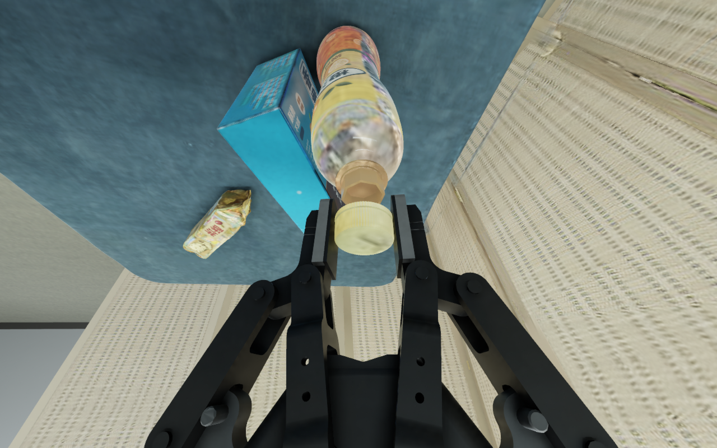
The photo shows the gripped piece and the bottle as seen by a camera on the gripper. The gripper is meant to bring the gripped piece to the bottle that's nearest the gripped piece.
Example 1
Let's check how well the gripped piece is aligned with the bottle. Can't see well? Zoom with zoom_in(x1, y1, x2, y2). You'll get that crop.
zoom_in(310, 170, 420, 280)
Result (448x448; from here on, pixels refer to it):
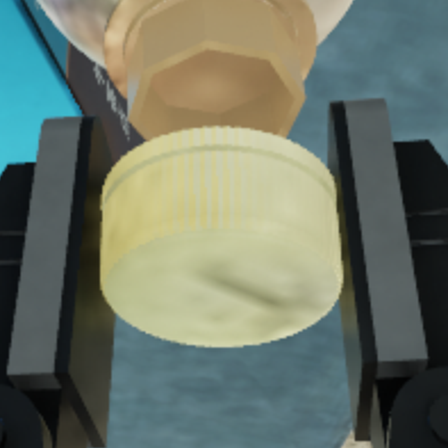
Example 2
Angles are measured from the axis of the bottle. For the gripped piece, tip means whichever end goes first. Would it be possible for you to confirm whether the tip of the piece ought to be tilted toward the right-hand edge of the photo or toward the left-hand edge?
It ought to be tilted toward the left-hand edge.
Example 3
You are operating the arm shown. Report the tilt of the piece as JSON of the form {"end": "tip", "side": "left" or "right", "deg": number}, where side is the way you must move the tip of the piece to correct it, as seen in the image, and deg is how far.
{"end": "tip", "side": "left", "deg": 4}
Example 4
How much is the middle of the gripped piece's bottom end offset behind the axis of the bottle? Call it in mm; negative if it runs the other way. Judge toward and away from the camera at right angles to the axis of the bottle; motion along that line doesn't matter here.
0.5
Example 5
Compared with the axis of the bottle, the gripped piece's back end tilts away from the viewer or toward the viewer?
away
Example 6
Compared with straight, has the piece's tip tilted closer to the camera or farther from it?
Closer to the camera.
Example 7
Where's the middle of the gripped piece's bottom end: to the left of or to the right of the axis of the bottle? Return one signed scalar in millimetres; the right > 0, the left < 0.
-0.6
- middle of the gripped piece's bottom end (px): (219, 200)
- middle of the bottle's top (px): (216, 109)
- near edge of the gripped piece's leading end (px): (212, 125)
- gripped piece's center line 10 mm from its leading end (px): (219, 266)
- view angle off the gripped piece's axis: 55°
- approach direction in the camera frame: [-0.05, -0.78, 0.63]
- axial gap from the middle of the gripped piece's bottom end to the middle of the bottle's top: 16.3 mm
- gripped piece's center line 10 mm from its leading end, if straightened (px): (224, 263)
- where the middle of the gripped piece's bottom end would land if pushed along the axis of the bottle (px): (212, 111)
